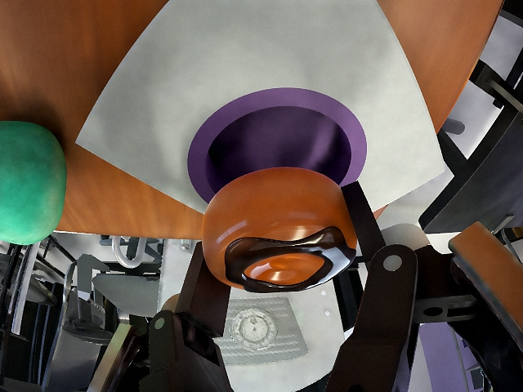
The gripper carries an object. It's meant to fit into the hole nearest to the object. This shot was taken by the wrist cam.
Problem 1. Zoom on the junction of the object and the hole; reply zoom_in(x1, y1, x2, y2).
zoom_in(70, 40, 390, 360)
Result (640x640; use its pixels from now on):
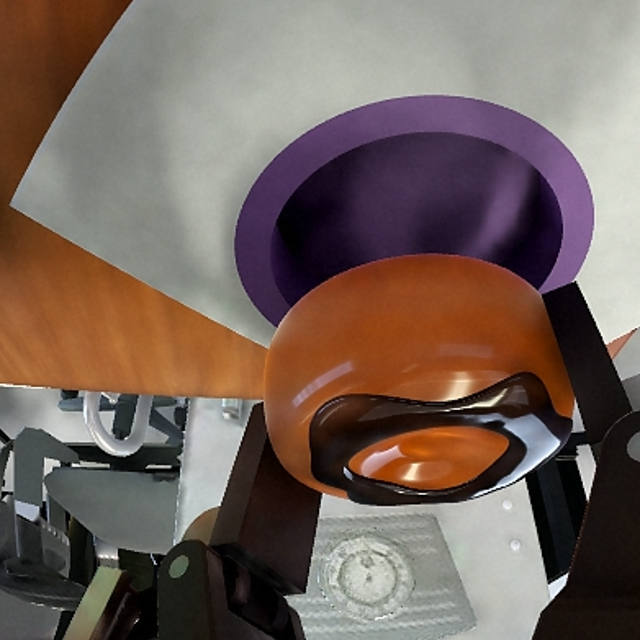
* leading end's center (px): [412, 350]
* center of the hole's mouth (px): [420, 260]
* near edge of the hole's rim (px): [400, 134]
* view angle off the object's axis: 54°
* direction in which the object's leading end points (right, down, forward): [-0.08, -0.76, 0.65]
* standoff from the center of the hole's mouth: 13 mm
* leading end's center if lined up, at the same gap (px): [429, 309]
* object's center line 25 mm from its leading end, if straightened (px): [428, 458]
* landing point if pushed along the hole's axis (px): [405, 301]
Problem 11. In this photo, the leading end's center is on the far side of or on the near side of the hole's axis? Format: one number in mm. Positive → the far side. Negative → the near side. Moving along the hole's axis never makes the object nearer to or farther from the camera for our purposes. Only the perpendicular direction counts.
12
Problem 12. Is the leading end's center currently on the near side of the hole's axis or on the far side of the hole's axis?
far side
